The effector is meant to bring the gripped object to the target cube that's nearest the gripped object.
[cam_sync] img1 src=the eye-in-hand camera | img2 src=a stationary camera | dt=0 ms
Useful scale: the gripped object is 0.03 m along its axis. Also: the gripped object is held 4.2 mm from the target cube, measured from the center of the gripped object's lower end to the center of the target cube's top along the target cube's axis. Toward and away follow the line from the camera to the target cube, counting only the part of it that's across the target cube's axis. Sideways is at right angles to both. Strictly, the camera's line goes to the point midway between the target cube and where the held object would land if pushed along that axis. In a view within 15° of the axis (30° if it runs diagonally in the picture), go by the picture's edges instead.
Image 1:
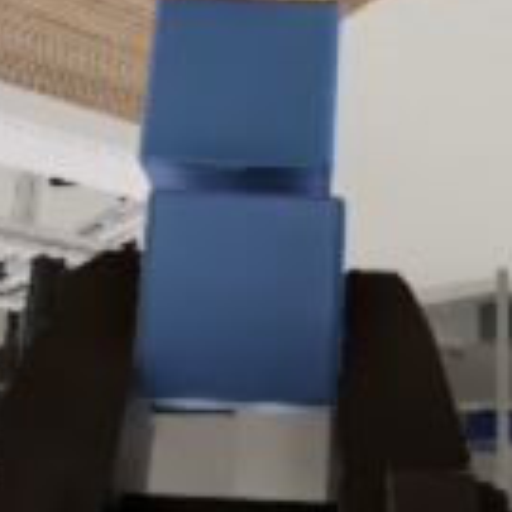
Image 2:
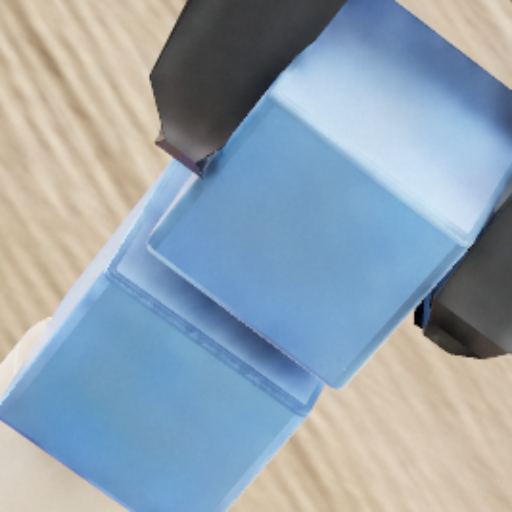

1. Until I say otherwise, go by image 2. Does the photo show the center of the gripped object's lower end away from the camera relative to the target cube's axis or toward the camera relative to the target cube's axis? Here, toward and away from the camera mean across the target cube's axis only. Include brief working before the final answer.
Image 2: leading end at [281, 257], target cube at [244, 279]
Image 1: leading end at [249, 217], target cube at [240, 196]
Let g be the gap along the axis, d the offset away from image 2's camera, and s the offset to the right in image 2
s ≈ 1.8 mm
In image 2 it looks 4.8 mm out along the axis: 0.79 g + 0.61 d = 4.8
In image 1 it looks 3.2 mm out along the axis: 0.95 g - 0.33 d = 3.2
Solving: g = 4.2 mm, d = 2.4 mm
Final answer: Away
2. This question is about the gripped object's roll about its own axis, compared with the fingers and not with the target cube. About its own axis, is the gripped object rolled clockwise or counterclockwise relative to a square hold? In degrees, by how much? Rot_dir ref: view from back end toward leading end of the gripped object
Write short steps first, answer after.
Across its leading end, its midline runs from [184, 183] to [378, 330]
Square in the fingers, that would run from [183, 185] to [379, 329]
So it's rolled about 1° clockwise
Final answer: 1° clockwise
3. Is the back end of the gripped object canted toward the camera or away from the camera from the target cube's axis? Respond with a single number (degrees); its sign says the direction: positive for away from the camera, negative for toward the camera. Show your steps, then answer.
Leading end at [281, 257]
30 mm back along its center line: [412, 104]
If it were straight, that would be at [412, 97]
The difference has a component of 5.7 px toward the camera
At about 4.92 px/mm, that's 5.7 / 4.92 = 1.2 mm
Its back end leans asin(1.2 / 30) = 2° that way, so its leading end points away from the camera
Final answer: -2
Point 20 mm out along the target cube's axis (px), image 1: [231, 315]
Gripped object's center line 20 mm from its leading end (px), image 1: [242, 340]
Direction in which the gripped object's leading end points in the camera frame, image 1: [0.05, -0.98, 0.20]
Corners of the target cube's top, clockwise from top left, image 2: [180, 146], [379, 288], [310, 416], [103, 269]
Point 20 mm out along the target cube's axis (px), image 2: [330, 174]
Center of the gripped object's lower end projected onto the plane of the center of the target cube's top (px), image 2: [263, 278]
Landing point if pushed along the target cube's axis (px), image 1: [251, 192]
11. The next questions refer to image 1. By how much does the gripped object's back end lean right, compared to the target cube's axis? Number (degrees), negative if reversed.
1
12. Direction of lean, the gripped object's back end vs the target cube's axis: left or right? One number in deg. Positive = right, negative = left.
1
